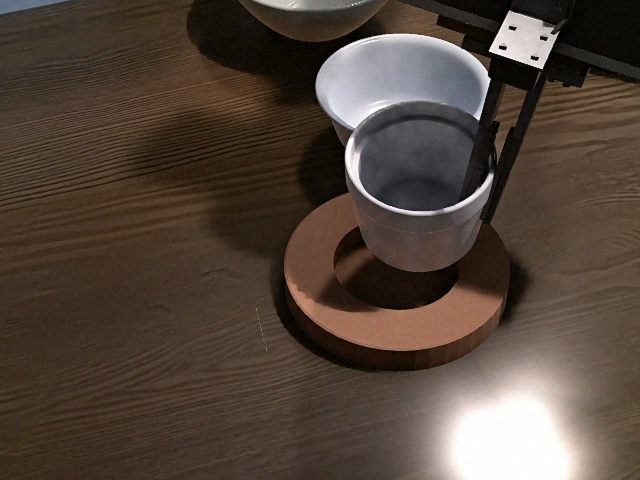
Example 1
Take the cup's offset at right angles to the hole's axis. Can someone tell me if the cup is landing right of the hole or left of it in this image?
It's landing right of it.

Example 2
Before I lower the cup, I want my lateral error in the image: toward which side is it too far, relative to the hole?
The right.

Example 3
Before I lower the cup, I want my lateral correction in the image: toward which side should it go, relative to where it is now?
The left.

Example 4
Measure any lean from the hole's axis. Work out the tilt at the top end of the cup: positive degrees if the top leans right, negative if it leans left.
-2°

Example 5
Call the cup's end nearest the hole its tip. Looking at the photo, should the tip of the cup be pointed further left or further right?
It should be pointed further left.

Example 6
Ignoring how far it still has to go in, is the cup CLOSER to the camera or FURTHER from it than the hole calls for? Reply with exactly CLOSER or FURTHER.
FURTHER

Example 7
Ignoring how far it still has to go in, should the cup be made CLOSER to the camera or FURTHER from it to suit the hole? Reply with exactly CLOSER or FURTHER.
CLOSER

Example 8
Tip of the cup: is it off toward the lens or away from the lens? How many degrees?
Away from the lens, 8°

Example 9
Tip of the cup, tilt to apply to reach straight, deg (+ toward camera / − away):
8°

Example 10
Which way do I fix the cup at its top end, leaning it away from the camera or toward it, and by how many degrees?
Away from the camera, 8°
